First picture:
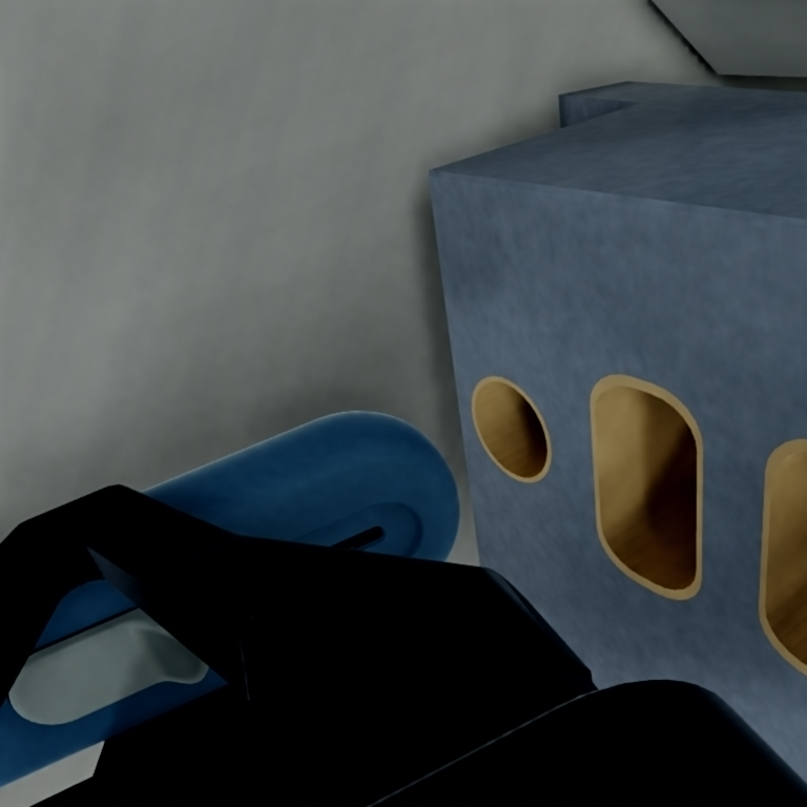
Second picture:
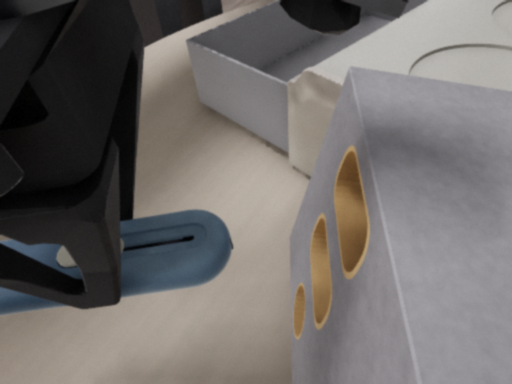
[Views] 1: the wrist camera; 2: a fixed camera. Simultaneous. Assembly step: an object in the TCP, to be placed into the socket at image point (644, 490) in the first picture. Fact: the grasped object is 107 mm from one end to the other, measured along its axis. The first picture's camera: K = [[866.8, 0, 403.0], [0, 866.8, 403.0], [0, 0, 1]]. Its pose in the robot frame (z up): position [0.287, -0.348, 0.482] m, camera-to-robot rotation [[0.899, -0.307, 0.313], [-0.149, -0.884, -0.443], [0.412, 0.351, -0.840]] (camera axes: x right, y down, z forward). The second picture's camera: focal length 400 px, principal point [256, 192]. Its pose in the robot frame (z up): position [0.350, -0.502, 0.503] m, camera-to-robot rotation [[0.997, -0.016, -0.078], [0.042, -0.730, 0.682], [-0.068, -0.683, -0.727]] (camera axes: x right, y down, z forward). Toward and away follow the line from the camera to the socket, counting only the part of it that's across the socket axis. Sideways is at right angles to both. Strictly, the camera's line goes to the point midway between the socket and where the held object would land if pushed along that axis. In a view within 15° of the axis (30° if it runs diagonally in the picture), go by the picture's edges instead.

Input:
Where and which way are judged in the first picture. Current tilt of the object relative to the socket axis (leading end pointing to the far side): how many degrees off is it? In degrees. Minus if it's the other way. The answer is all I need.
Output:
-18

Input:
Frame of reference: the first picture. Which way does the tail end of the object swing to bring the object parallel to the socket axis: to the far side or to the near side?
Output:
near side

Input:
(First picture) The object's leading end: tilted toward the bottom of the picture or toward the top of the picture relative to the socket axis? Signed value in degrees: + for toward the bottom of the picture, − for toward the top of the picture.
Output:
6

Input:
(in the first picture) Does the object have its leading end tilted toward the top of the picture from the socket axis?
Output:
no
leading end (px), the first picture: [451, 475]
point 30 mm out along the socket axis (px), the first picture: [506, 579]
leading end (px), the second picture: [231, 240]
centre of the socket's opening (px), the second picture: [319, 268]
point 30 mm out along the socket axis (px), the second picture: [231, 257]
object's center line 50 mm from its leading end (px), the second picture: [102, 261]
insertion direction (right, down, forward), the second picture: [0.99, 0.13, 0.08]
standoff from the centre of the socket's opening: 30 mm
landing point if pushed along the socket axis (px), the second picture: [310, 250]
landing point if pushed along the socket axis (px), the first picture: [594, 397]

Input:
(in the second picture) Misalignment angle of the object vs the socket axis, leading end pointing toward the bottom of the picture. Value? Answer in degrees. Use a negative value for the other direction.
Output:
-15

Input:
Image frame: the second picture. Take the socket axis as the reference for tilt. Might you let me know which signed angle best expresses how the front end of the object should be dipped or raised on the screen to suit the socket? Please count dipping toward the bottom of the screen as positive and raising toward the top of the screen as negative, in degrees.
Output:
+15°
